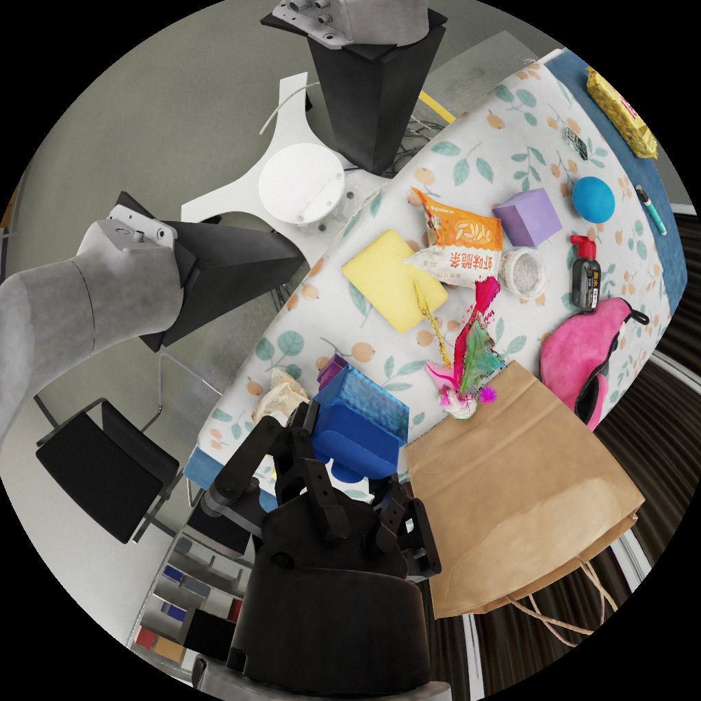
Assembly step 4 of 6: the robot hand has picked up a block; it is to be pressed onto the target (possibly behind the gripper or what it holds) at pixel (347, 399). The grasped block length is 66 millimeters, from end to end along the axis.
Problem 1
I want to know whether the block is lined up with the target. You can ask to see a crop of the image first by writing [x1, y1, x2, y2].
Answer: [230, 310, 440, 520]
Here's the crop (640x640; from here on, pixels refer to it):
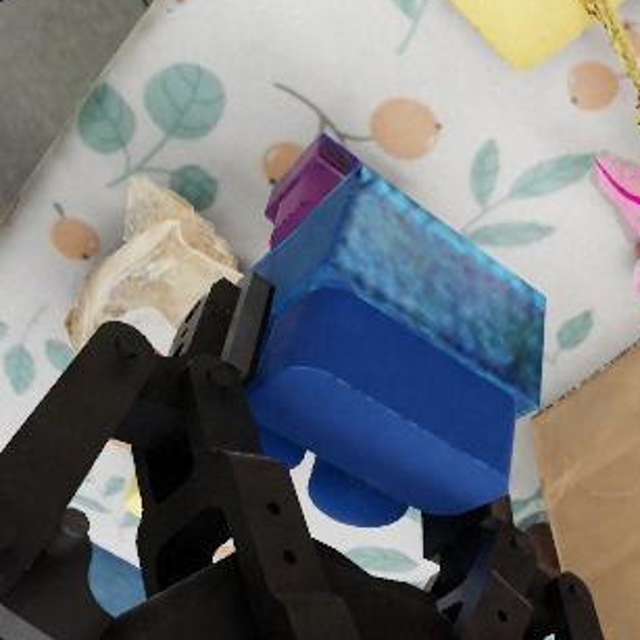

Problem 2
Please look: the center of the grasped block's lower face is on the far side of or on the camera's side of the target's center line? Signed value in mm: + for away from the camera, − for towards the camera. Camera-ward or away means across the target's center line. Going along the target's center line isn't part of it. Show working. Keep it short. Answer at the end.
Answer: Leading end at (384, 293), target at (357, 272)
Gap along the axis ≈ 34.1 mm
Pushed straight on, it lands at (387, 230)
Its miss has a component of 43.6 px towards the camera
Scale that way ≈ 2.71 px/mm
Offset = 43.6 / 2.71 = 16.1 mm
Final answer: -16.1

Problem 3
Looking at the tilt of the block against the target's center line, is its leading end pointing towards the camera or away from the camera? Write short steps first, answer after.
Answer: If it were straight, the block would be seen about 34° from end-on
It's seen about 47° from end-on
Its tail end leans 47 - 34 = 13° away from the camera, so its leading end points towards the camera
Final answer: towards

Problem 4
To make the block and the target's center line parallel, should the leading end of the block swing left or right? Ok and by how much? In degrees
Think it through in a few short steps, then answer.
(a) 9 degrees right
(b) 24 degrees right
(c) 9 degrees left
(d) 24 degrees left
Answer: Leading end at (384, 293)
50 mm back along its center line: (344, 446)
If it were straight, that would be at (379, 420)
The difference has a component of 33.1 px left
At about 4.5 px/mm, that's 33.1 / 4.5 = 7.4 mm
Its tail end leans asin(7.4 / 50) = 9° that way, so its leading end points right
Final answer: c

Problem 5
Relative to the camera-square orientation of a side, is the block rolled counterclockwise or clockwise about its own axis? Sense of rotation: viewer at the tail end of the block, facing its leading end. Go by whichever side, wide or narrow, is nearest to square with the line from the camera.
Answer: clockwise

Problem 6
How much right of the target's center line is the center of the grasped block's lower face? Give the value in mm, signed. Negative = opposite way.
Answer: 8.4

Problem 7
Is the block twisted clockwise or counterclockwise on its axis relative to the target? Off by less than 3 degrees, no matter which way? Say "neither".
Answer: neither

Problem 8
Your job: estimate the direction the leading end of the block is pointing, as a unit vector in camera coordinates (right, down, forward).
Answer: [0.20, -0.55, 0.81]
